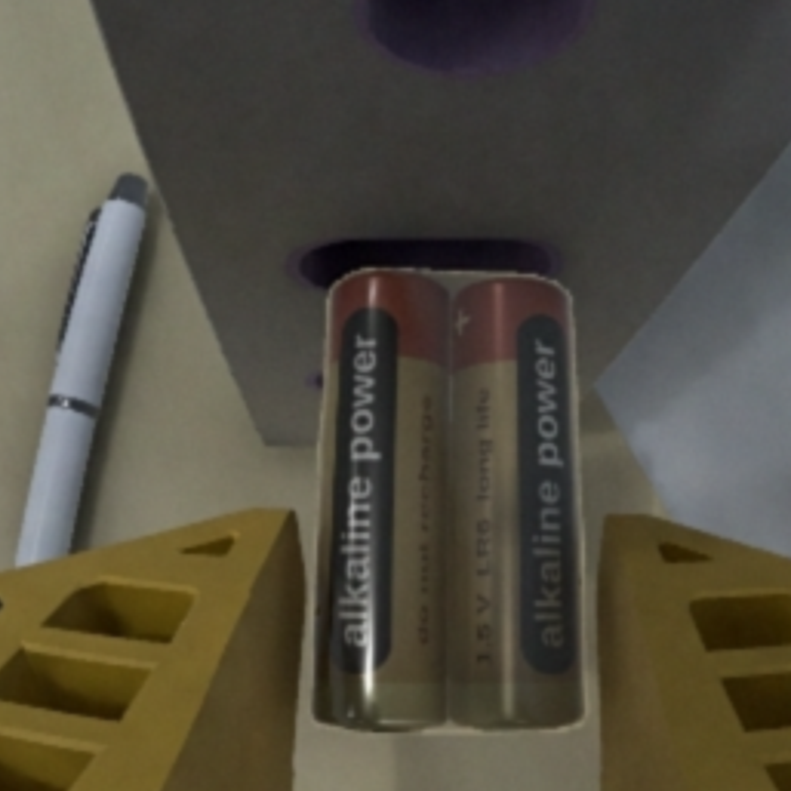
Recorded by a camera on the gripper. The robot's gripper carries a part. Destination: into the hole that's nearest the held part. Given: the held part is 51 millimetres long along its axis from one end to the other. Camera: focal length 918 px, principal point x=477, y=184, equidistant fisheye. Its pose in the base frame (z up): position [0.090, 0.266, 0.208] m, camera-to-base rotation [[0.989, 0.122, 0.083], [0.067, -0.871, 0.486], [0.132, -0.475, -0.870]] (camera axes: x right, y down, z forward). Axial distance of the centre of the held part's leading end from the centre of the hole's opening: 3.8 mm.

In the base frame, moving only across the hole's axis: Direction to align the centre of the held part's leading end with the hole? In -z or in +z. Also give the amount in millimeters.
-z, 3.9 mm

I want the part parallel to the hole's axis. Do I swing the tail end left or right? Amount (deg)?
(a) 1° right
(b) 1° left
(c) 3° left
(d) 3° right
d

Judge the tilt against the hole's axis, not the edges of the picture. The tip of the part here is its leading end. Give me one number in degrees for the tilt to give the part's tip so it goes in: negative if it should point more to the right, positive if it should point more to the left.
+3°

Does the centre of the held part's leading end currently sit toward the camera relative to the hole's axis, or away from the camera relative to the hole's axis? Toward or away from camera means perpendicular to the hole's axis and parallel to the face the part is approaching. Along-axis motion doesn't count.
Toward

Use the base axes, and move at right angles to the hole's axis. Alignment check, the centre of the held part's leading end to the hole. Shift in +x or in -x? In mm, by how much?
-x, 2.7 mm

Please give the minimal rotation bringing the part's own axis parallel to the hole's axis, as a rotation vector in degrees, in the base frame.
[1, 0, 3]

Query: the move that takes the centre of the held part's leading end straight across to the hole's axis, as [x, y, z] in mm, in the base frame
[-2.7, -0.3, -3.9]

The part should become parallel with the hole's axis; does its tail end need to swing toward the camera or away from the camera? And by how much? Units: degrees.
Away, 1°

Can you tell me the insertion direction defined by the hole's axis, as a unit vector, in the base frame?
[-0.13, 0.99, 0.00]
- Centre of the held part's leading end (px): x=452, y=285
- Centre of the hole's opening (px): x=425, y=268
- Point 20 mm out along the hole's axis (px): x=432, y=428
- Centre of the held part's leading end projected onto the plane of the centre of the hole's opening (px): x=451, y=255
